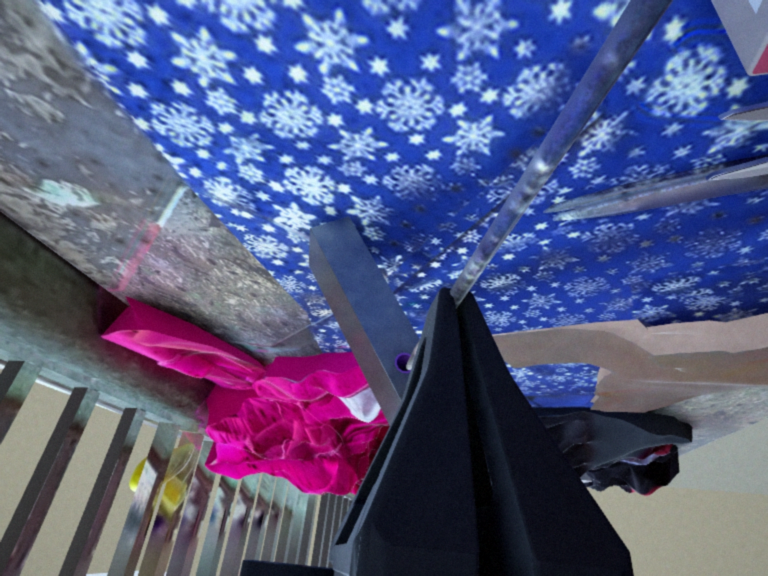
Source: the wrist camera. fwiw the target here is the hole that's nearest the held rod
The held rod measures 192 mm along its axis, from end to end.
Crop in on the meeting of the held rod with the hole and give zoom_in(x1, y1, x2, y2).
zoom_in(350, 320, 450, 420)
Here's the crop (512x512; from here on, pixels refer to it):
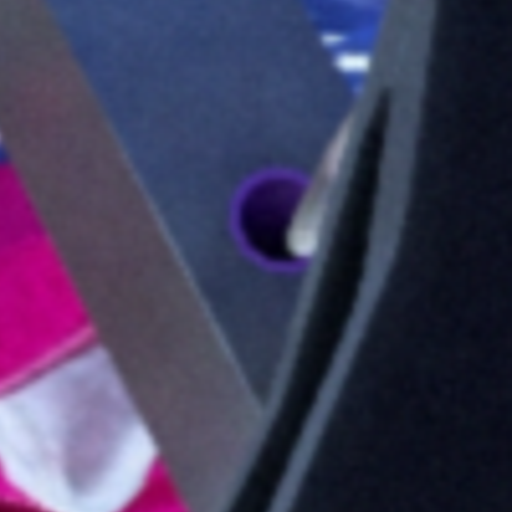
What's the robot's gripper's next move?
Shift the held rod 1.7 mm right and 7.1 mm up in the image. Then guide it straight in.
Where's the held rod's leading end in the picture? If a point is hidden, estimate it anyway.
(300, 243)
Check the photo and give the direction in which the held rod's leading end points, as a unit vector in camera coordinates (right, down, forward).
[-0.16, 0.48, 0.86]
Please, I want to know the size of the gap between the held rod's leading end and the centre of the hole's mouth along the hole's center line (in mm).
14.4
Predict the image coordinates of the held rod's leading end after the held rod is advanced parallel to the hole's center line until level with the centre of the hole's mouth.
(265, 295)
